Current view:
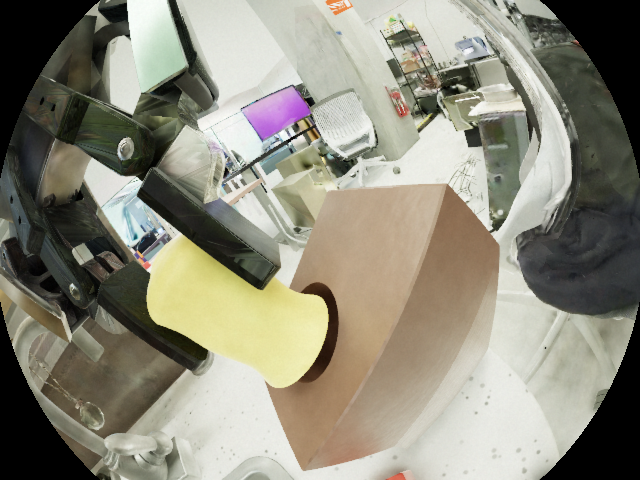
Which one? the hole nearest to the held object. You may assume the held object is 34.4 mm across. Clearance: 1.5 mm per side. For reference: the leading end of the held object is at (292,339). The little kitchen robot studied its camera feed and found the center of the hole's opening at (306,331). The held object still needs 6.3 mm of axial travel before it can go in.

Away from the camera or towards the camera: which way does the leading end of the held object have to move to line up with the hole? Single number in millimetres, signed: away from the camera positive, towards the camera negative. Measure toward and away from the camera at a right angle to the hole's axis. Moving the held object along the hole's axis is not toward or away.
3
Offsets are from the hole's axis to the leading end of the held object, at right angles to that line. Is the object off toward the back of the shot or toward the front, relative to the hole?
Toward the front
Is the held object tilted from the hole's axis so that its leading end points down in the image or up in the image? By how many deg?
16 degrees down
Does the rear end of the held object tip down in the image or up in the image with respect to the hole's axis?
up
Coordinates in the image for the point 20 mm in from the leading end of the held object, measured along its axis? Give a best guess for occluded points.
(240,311)
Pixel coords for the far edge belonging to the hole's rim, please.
(285,329)
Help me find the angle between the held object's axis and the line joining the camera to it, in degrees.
61
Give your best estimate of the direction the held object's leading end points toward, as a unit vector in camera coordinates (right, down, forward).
[0.73, 0.59, 0.35]
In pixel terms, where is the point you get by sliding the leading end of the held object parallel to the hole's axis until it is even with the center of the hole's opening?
(309,342)
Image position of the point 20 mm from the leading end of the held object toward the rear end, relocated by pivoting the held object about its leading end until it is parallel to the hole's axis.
(233,328)
